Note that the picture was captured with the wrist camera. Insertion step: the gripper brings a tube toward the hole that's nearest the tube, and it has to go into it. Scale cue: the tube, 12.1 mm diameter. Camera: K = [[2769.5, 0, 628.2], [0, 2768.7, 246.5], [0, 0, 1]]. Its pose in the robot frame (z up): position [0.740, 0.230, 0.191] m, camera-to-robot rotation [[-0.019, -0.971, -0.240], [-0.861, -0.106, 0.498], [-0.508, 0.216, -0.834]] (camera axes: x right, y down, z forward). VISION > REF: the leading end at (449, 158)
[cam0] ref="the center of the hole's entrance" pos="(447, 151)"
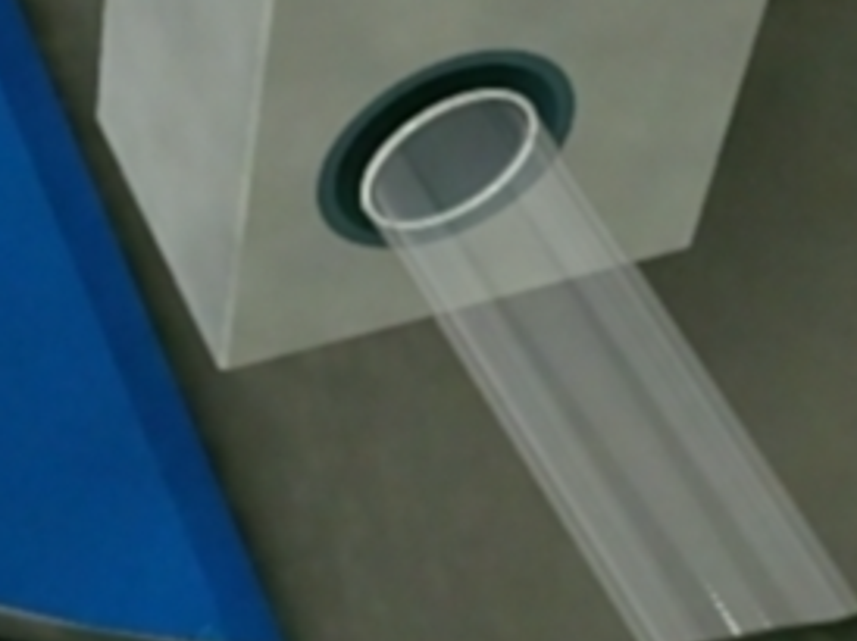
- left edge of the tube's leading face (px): (366, 210)
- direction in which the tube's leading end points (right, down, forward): [-0.49, -0.73, 0.47]
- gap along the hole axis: 1 mm
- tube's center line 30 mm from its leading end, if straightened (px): (666, 536)
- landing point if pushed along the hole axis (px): (443, 149)
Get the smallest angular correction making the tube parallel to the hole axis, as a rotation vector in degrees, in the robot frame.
[-3, 3, 0]
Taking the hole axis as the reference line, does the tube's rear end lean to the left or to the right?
right
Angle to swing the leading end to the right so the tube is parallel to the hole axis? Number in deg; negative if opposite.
2
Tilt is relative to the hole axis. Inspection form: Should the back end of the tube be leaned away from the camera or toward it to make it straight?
The back end should be leaned 3° toward the camera.
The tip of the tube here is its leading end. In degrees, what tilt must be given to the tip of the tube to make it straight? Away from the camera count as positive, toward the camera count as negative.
+3°
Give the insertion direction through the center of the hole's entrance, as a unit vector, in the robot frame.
[0.59, 0.72, -0.37]
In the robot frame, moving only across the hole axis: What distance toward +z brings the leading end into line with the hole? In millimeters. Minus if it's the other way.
0
